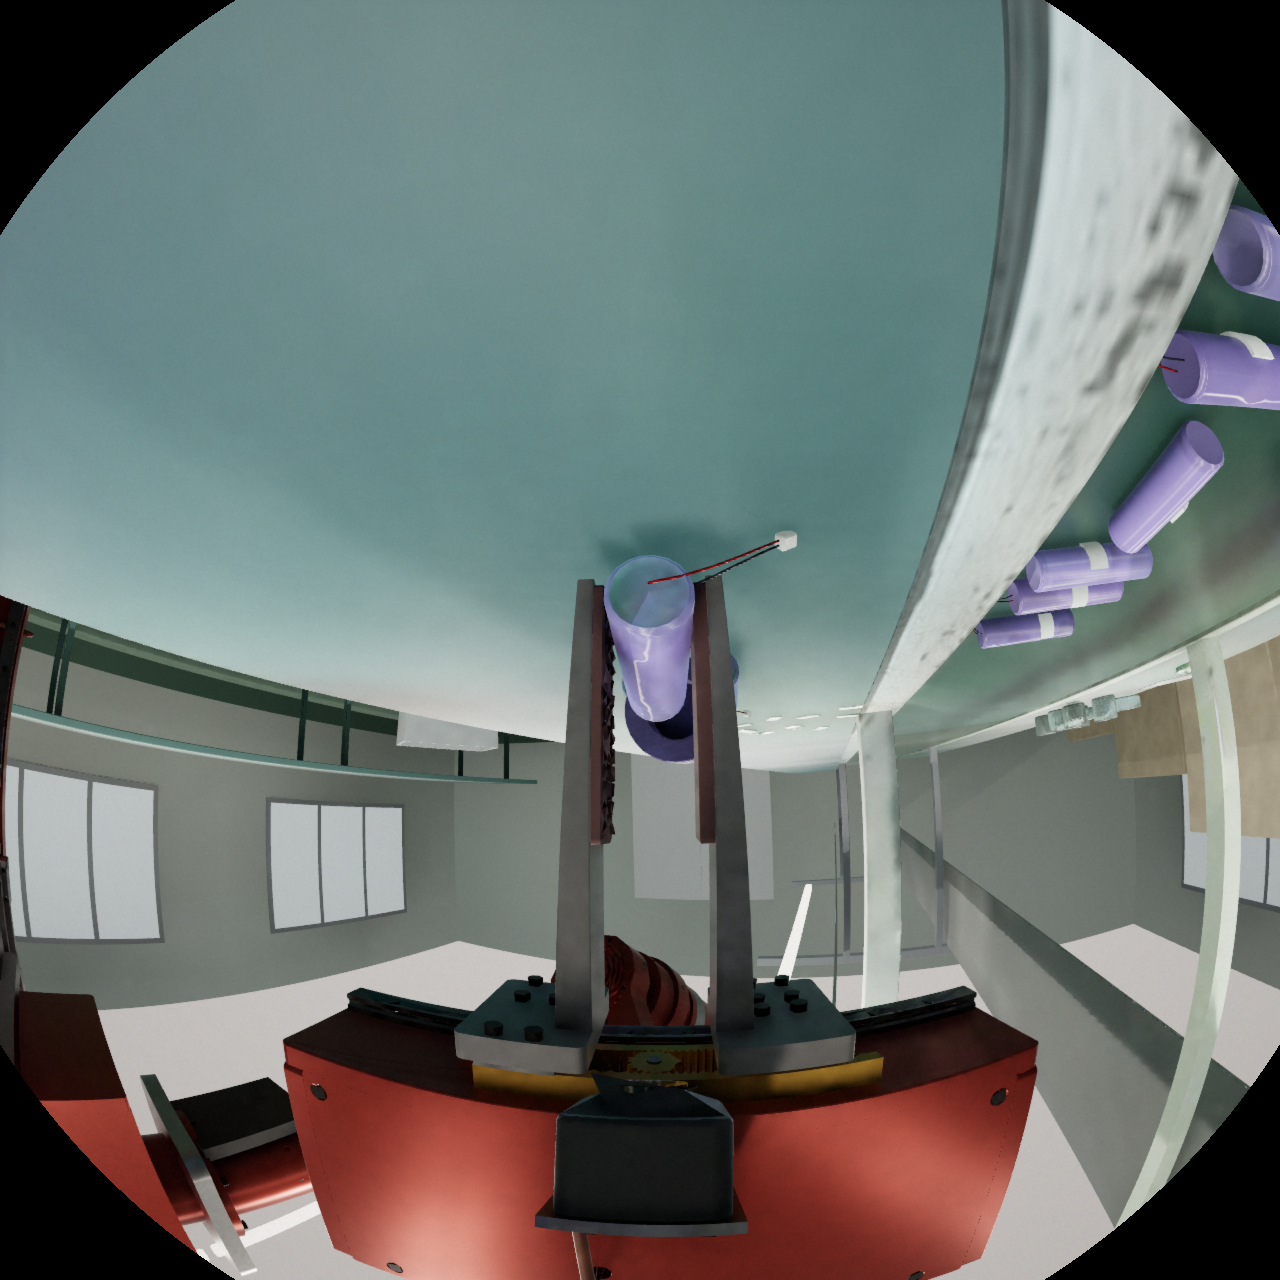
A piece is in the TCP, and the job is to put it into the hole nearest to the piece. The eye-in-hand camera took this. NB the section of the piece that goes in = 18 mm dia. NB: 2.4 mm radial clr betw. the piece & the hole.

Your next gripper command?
Swing the piece's tail end 12.8° to the left and 7.8° toward the bottom of the picture, pivoting on its leading end. Then push it straight in.
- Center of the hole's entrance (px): (675, 708)
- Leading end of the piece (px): (656, 694)
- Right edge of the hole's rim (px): (707, 706)
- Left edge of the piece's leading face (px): (628, 694)
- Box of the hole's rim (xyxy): [645, 677, 706, 739]
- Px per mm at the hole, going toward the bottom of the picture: 2.7
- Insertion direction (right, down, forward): [0.27, 0.26, 0.92]
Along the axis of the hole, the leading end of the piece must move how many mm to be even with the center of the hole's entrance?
Can't tell exactly from nearly end-on: about 14 to 34 mm. A side view would help.
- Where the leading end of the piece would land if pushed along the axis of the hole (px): (675, 707)
